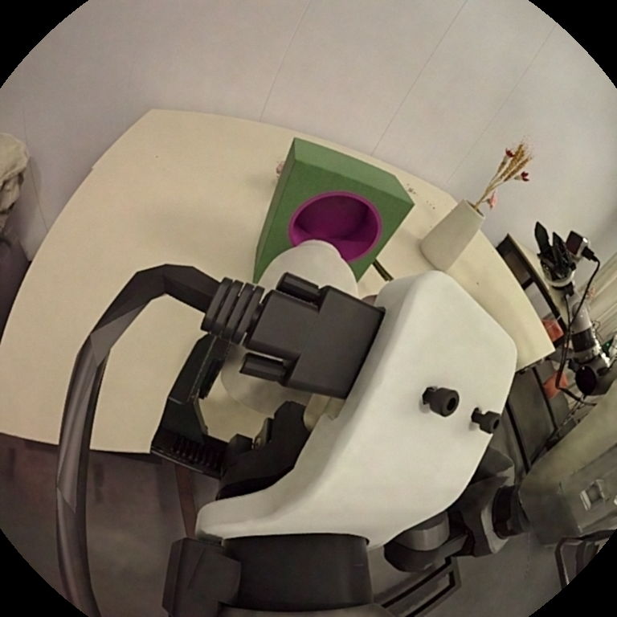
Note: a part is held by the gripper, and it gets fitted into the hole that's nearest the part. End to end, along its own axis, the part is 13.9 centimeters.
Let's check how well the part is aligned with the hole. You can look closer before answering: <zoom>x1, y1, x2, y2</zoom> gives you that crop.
<zoom>170, 70, 540, 440</zoom>
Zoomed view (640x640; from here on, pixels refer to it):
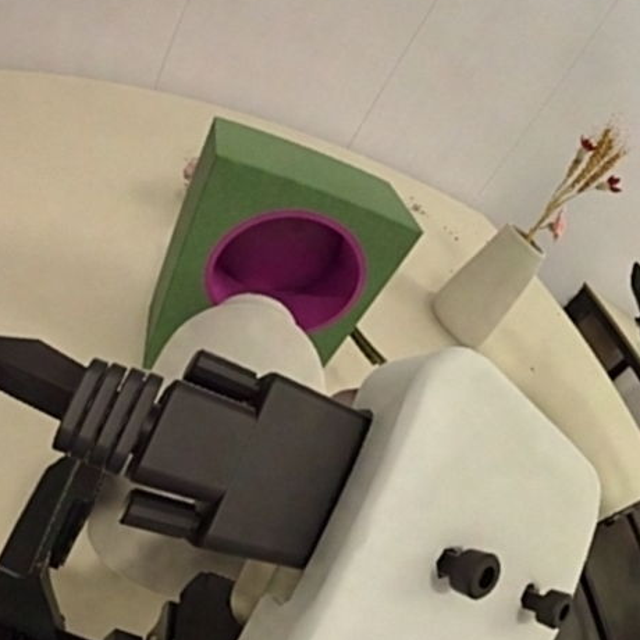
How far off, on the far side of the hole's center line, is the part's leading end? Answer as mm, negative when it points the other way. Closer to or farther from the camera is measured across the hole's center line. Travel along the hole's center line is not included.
+22.4
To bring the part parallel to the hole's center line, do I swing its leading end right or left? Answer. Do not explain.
left
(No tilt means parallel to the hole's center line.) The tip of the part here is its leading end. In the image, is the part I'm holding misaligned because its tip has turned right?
Yes
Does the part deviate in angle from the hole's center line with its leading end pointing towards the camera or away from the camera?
away
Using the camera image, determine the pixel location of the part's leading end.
(253, 330)
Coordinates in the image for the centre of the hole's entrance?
(286, 281)
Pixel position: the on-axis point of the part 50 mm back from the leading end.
(238, 392)
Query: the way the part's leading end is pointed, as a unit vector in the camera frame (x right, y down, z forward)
[0.16, -0.70, 0.69]
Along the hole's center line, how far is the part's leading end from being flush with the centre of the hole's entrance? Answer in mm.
9.1 mm
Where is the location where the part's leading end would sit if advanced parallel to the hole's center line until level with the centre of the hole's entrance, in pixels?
(251, 318)
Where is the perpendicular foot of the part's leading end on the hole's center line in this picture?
(289, 292)
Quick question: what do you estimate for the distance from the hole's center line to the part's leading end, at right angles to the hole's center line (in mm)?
31.2 mm
